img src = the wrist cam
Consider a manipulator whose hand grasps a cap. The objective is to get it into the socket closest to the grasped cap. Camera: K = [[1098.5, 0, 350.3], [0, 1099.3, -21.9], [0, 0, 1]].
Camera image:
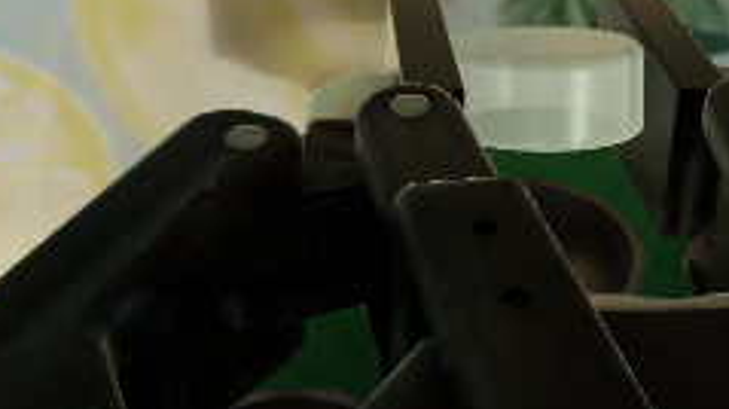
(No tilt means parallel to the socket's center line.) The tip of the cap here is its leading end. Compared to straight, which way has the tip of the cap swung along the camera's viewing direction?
Toward the camera
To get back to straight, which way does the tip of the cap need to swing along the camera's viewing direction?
Away from the camera
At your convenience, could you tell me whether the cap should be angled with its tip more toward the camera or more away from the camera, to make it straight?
Away
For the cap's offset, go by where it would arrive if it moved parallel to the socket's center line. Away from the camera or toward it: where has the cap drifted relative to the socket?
Toward it
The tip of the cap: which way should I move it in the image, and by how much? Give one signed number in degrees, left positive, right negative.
3.9°
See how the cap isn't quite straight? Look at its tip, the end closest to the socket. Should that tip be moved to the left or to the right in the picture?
Left
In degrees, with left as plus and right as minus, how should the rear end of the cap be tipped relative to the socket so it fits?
-3.9°
